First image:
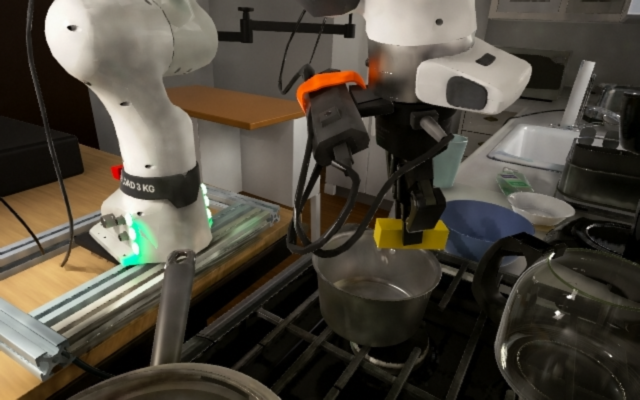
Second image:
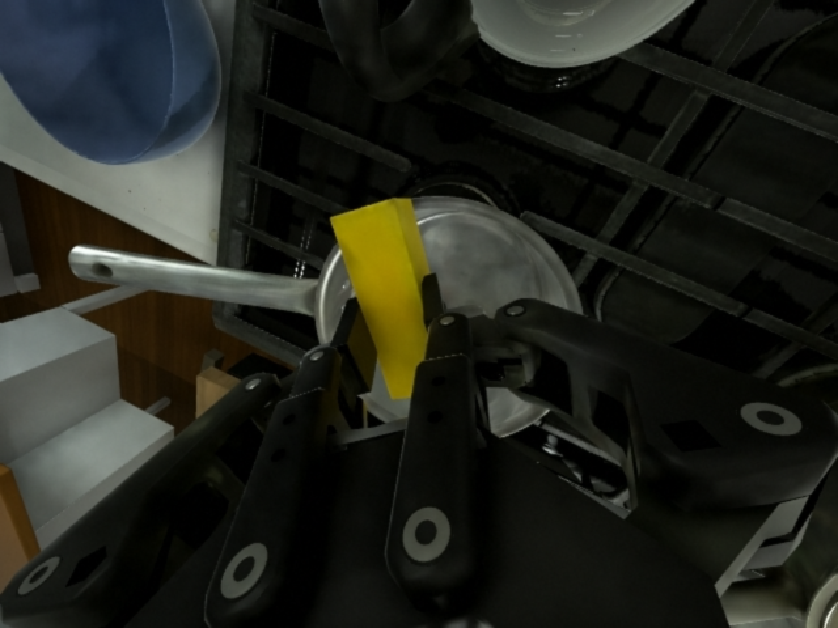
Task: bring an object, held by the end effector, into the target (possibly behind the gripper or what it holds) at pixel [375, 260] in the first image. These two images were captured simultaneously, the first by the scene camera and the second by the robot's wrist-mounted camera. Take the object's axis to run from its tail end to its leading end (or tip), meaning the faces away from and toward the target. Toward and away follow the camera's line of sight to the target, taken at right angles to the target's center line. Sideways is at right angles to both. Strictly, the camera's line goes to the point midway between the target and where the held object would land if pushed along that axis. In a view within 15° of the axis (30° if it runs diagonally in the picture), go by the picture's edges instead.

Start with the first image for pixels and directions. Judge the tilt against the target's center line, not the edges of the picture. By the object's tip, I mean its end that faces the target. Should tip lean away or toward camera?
toward
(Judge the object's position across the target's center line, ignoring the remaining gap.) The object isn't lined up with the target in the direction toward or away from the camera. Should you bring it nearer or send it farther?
Nearer
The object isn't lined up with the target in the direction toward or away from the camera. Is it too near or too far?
Too far
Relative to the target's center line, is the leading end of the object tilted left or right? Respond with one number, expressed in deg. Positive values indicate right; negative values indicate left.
-3
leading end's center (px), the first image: (408, 243)
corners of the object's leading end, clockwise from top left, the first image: (373, 236), (436, 238), (444, 249), (377, 248)
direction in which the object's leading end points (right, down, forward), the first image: [-0.08, 0.89, 0.44]
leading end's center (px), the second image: (408, 292)
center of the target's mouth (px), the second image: (435, 339)
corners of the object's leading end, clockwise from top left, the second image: (356, 214), (410, 197), (454, 363), (405, 370)
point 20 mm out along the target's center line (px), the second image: (427, 356)
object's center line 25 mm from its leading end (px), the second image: (392, 310)
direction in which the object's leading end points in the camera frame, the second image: [0.21, -0.34, 0.92]
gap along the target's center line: 0.025 m
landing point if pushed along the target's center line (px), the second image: (420, 278)
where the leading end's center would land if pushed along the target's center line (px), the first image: (405, 260)
